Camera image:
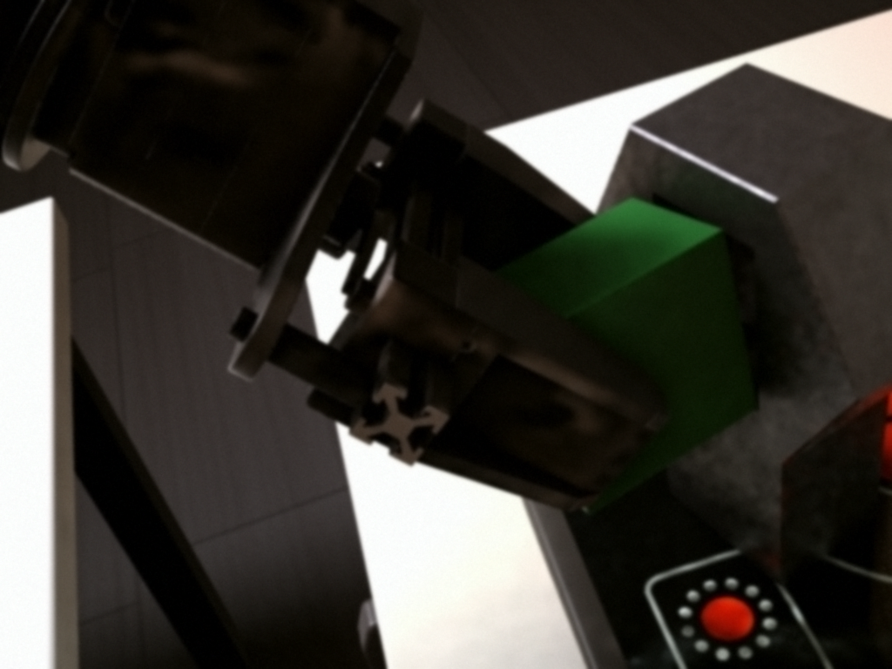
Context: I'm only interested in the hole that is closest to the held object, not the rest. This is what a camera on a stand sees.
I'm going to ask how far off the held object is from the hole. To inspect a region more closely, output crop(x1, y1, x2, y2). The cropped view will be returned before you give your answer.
crop(420, 100, 860, 540)
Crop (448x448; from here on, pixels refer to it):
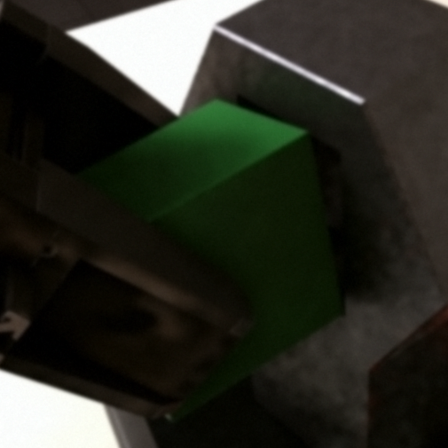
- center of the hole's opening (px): (291, 206)
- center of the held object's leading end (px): (280, 205)
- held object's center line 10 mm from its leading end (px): (237, 230)
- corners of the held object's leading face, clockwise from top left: (216, 97), (310, 130), (345, 314), (255, 266)
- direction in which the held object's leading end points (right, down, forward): [0.84, -0.46, 0.29]
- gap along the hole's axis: 2.5 mm
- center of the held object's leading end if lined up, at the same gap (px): (281, 213)
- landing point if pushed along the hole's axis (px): (291, 198)

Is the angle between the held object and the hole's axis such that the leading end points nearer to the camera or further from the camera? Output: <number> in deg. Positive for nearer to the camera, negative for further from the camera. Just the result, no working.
0

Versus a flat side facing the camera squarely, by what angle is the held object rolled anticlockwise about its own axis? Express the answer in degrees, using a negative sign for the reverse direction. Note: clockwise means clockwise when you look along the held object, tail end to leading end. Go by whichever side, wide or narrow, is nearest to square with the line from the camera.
-35

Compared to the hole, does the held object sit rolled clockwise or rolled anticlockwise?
anticlockwise

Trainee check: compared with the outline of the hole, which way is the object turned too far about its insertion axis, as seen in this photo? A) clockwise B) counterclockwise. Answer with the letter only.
B

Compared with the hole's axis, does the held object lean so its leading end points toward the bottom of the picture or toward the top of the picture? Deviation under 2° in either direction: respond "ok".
ok

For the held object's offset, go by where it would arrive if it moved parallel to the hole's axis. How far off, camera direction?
1.4 mm too close to the camera.

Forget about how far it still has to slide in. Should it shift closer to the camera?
No
